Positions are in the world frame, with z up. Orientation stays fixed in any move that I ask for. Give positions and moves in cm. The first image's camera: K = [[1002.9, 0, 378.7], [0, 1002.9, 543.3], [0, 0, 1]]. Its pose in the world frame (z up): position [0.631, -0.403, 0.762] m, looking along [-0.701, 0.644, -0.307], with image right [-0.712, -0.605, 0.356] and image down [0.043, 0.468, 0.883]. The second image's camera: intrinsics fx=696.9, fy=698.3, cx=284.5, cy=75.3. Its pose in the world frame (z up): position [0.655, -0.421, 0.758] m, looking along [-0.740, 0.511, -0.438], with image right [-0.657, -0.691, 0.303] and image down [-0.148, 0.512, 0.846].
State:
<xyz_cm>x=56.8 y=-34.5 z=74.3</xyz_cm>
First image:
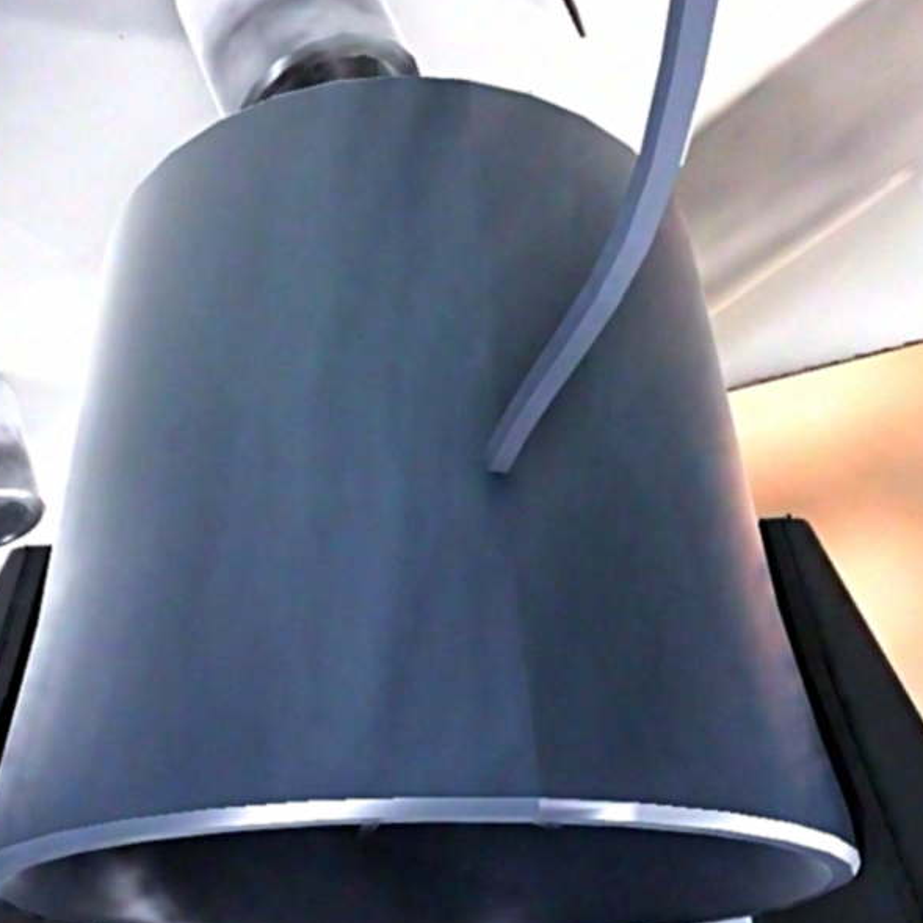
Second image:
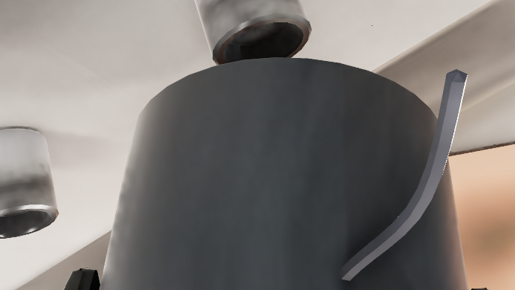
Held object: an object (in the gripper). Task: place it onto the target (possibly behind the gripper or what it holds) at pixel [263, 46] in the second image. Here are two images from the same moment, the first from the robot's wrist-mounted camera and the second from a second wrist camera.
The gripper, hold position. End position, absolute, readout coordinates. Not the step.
x=56.8 y=-34.5 z=74.3
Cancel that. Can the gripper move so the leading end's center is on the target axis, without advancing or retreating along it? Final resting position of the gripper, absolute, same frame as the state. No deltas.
x=57.3 y=-35.1 z=74.3
